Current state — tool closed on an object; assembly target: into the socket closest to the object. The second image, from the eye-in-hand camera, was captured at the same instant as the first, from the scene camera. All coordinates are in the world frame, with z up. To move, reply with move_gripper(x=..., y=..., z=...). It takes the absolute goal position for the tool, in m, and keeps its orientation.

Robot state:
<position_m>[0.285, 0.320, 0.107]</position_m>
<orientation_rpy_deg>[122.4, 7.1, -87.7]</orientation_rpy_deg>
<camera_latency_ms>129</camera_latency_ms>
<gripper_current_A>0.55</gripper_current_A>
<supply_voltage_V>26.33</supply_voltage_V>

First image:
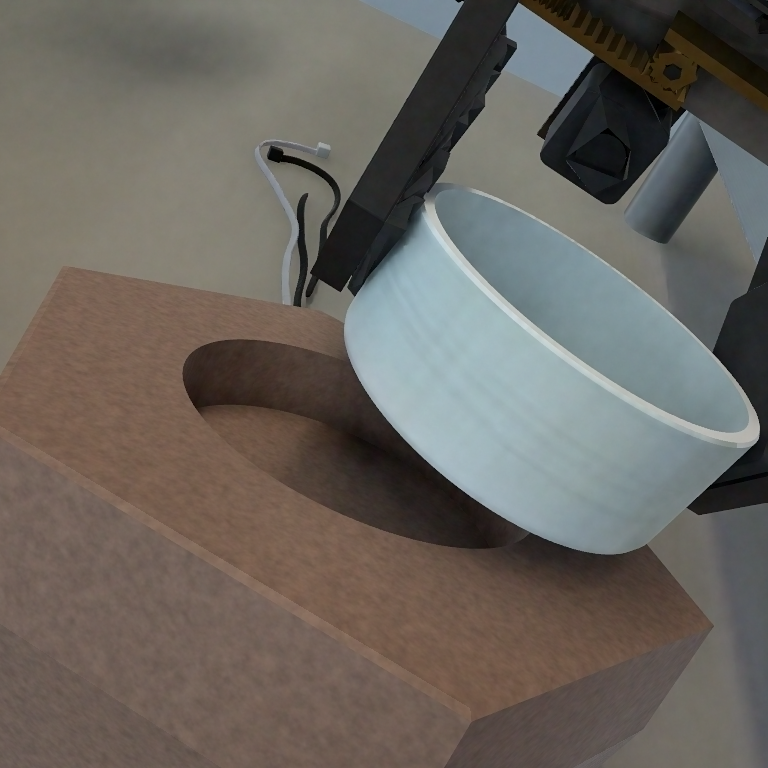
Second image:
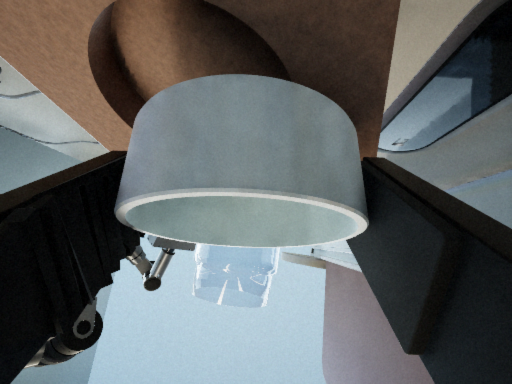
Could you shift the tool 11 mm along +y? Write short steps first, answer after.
Now at [0.285, 0.320, 0.107]
Move by [0.000, 0.011, 0.000]
x: 0.285 + 0.000 = 0.285
y: 0.320 + 0.011 = 0.331
z: 0.107 + 0.000 = 0.107
Answer: move_gripper(x=0.285, y=0.331, z=0.107)
